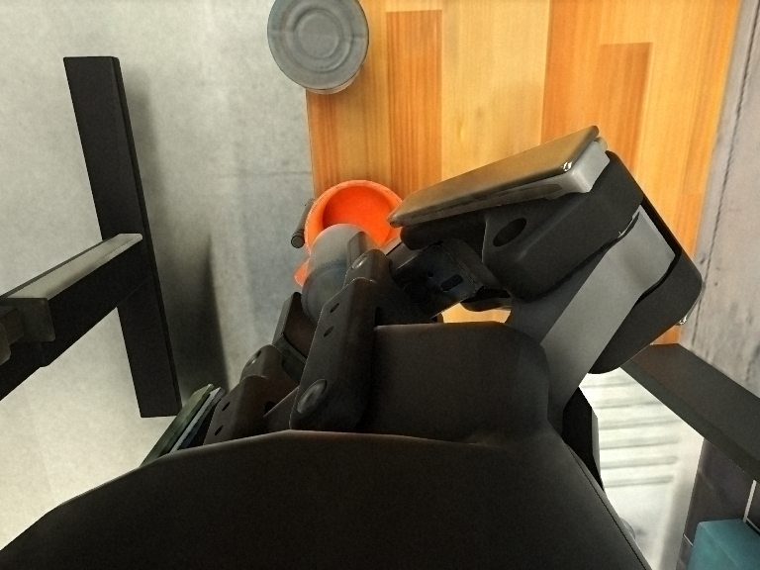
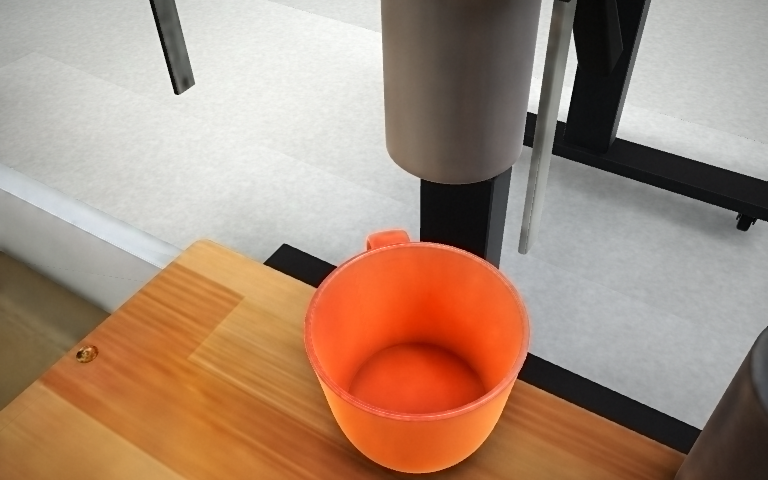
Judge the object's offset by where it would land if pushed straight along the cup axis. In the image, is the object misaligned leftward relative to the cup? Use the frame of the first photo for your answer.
Yes
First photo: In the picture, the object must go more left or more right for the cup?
More right
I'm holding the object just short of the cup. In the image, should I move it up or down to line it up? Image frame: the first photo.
down
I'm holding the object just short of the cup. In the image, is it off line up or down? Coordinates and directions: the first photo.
up
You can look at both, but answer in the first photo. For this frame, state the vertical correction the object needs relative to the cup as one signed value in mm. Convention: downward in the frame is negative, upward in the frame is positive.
-4 mm
